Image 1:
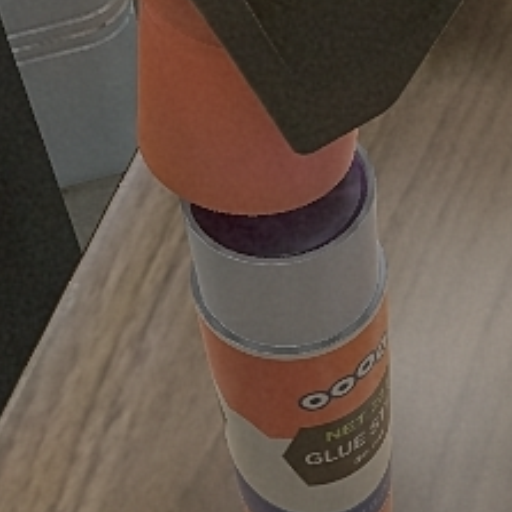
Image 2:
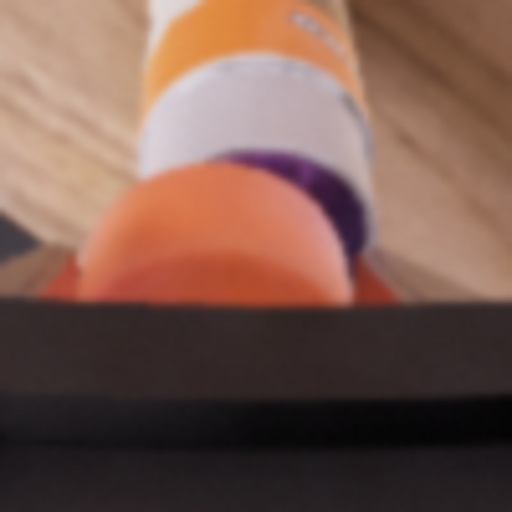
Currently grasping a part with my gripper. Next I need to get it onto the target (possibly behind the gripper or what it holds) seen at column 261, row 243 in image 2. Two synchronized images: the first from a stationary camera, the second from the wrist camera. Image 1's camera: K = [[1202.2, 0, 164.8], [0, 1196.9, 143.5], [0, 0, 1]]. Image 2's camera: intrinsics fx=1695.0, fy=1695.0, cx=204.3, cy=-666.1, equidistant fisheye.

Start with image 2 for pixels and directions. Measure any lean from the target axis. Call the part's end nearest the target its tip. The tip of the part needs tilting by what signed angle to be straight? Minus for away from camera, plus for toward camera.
+10°

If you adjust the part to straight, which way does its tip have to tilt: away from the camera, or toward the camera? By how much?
Toward the camera, 10 degrees

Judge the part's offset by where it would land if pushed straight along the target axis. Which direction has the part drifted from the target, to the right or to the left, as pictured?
It has drifted to the left.

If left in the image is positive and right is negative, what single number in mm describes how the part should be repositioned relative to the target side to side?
-5.1 mm

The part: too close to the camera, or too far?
Too far
